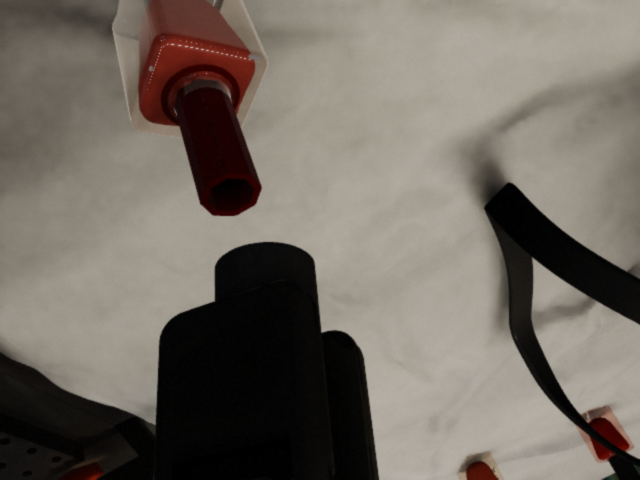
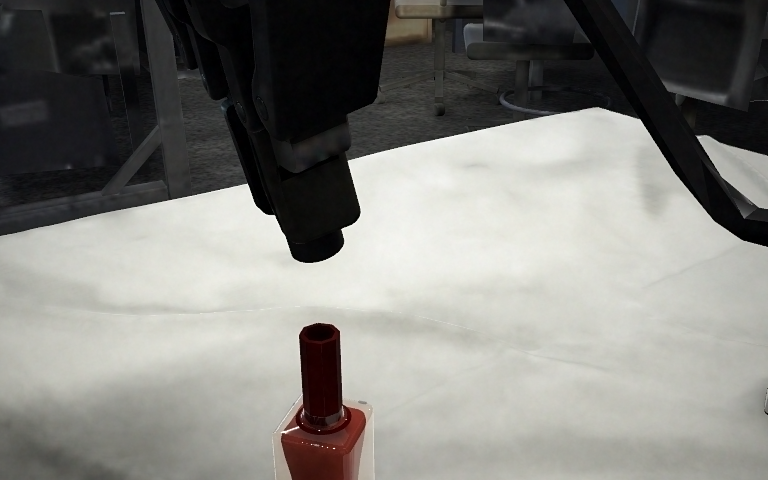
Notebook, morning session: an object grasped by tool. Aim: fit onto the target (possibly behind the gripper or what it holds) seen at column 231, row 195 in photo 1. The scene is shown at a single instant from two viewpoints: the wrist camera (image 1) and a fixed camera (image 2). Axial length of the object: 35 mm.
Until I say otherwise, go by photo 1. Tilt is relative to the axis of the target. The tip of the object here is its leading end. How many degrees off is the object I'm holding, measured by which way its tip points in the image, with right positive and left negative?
13°
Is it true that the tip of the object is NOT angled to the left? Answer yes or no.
yes
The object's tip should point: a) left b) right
a
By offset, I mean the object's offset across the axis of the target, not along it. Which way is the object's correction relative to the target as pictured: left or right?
Left
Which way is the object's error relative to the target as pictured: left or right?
Right
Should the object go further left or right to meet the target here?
left
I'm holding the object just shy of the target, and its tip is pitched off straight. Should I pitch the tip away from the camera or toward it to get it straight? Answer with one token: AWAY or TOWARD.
AWAY
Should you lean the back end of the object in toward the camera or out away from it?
toward
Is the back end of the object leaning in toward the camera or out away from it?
away
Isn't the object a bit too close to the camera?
Yes
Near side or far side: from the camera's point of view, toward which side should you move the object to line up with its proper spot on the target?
Far side
